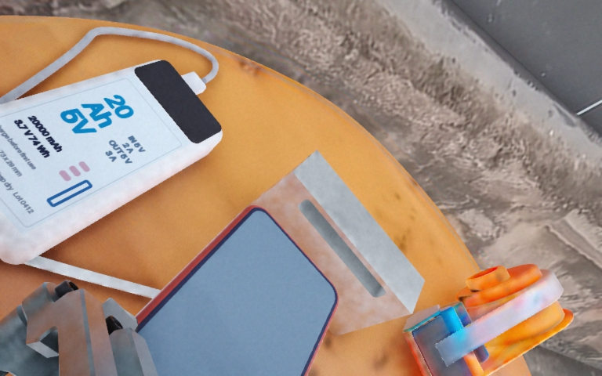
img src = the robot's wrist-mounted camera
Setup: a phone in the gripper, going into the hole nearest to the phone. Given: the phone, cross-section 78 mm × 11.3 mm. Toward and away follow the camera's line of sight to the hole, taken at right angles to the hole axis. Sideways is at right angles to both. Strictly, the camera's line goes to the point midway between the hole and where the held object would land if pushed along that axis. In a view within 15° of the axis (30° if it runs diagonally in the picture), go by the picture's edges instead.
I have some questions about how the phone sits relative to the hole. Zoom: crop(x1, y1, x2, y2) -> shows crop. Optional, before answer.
crop(80, 86, 370, 376)
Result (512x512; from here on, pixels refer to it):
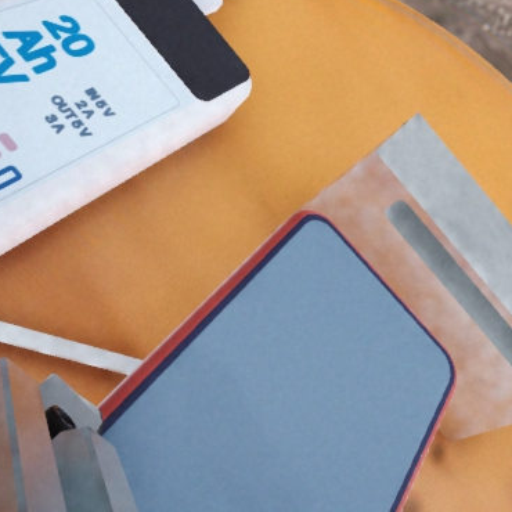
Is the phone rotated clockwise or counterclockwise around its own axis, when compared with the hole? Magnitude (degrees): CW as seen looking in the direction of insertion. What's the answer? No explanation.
0°
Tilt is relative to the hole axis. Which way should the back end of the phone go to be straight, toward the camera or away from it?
Away from the camera, by 6°.
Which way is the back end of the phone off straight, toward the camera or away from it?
Toward the camera, by 6°.
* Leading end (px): (381, 289)
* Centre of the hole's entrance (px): (462, 288)
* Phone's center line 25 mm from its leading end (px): (350, 336)
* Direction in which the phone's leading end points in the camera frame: [0.38, -0.44, 0.81]
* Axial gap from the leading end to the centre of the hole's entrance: 23.8 mm
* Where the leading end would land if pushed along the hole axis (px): (413, 250)
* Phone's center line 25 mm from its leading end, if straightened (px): (342, 337)
